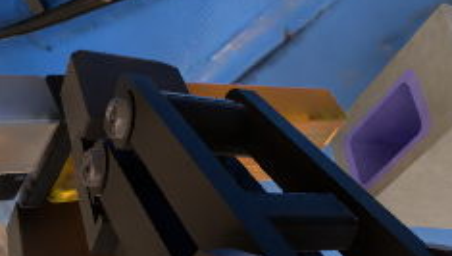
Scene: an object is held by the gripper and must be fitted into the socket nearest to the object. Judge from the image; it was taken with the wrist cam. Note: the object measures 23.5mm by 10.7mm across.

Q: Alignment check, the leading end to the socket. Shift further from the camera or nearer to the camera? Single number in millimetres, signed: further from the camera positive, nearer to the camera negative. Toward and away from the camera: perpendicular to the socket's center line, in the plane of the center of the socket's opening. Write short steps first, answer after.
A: Leading end at (315, 133), socket at (383, 134)
Gap along the axis ≈ 19.3 mm
Pushed straight in, it lands at (377, 142)
Its miss has a component of 4.4 px further from the camera
Scale that way ≈ 2.23 px/mm
Offset = 4.4 / 2.23 = 2.0 mm
Answer: -2.0
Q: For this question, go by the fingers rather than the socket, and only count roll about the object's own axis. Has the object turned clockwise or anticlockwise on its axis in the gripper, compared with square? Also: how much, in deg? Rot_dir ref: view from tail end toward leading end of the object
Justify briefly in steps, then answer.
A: Across its leading end, its midline runs from (305, 118) to (326, 149)
Square in the fingers, that would run from (304, 120) to (327, 147)
So it's rolled about 7° clockwise
Answer: Clockwise, 7 degrees
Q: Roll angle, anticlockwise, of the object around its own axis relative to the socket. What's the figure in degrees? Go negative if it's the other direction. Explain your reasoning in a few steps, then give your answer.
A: Across its leading end, its midline runs from (305, 118) to (326, 149)
Matched to the socket, that would run from (307, 116) to (324, 151)
So it's rolled about 9° anticlockwise
Answer: 9
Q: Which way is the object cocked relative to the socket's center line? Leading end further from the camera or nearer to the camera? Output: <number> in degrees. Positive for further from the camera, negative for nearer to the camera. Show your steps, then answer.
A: If it were straight, the object would be seen about 60° from end-on
It's seen about 43° from end-on
Its tail end leans 60 - 43 = 17° nearer to the camera, so its leading end points further from the camera
Answer: 17
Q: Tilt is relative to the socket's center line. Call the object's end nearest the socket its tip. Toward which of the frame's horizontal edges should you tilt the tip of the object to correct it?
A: Toward the bottom edge
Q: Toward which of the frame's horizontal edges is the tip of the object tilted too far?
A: Toward the top edge
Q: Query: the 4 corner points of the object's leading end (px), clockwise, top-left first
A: (330, 86), (352, 117), (301, 179), (282, 148)
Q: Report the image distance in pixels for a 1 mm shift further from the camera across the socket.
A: 2.3
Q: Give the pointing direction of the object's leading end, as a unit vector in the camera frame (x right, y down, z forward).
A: [0.66, 0.00, 0.75]
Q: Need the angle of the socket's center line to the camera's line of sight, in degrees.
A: 54 degrees
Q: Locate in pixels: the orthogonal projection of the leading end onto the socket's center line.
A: (320, 125)
